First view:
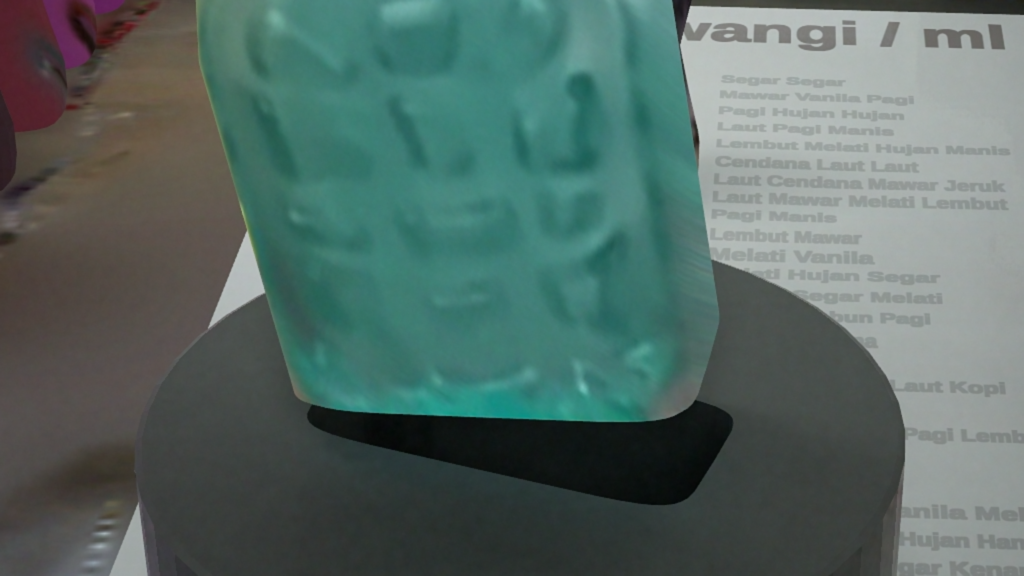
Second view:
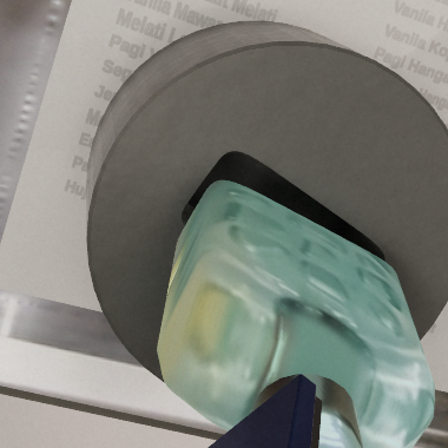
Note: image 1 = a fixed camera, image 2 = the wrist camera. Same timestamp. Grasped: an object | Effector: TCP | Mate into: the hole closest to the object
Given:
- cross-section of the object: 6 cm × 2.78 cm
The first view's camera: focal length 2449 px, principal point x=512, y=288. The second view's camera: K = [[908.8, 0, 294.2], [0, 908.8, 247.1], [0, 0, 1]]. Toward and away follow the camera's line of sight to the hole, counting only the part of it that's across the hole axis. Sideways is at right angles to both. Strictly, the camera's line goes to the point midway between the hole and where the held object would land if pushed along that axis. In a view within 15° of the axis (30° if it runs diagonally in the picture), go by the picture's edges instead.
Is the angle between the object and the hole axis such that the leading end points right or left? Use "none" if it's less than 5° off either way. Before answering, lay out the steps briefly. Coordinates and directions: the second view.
Leading end at x=288, y=260
50 mm back along its center line: x=296, y=351
If it were straight, that would be at x=333, y=335
The difference has a component of 39.5 px left
At about 4.4 px/mm, that's 39.5 / 4.4 = 9.0 mm
Its back end leans asin(9.0 / 50) = 10° that way, so its leading end points right
Final answer: Right
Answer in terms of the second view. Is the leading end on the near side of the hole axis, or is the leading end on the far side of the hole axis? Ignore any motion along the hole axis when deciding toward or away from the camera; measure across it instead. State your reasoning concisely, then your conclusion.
The second view: leading end at x=288, y=260, hole at x=286, y=239
The first view: leading end at x=507, y=361, hole at x=519, y=418
Let g be the gap along the axis, d the offset away from the second view's camera, and s the offset to the right in the second view
s ≈ -2.7 mm
In the second view it looks 5.1 mm out along the axis: 0.38 g + 0.92 d + 0.01 s = 5.1
In the first view it looks 8.2 mm out along the axis: 0.83 g - 0.4 d + 0.38 s = 8.2
Solving: g = 11.5 mm, d = 0.8 mm
Final answer: Far side
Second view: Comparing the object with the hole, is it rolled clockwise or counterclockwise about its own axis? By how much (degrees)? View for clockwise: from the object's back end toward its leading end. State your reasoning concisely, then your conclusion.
Across its leading end, its midline runs from x=193, y=211 to x=377, y=307
Matched to the hole, that would run from x=201, y=199 to x=369, y=317
So it's rolled about 8° counterclockwise
Final answer: Counterclockwise, 8°
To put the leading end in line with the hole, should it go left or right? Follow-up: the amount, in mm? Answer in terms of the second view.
Right, 2.7 mm
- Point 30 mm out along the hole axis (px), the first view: x=514, y=241
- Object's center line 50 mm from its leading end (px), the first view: x=443, y=69
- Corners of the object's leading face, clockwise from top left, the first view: x=344, y=297, x=727, y=307, x=689, y=432, x=286, y=415
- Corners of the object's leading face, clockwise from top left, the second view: x=217, y=169, x=404, y=269, x=352, y=343, x=170, y=251
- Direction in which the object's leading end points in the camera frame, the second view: [-0.04, -0.40, 0.92]
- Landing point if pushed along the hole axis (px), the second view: x=280, y=246
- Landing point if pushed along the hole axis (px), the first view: x=509, y=427
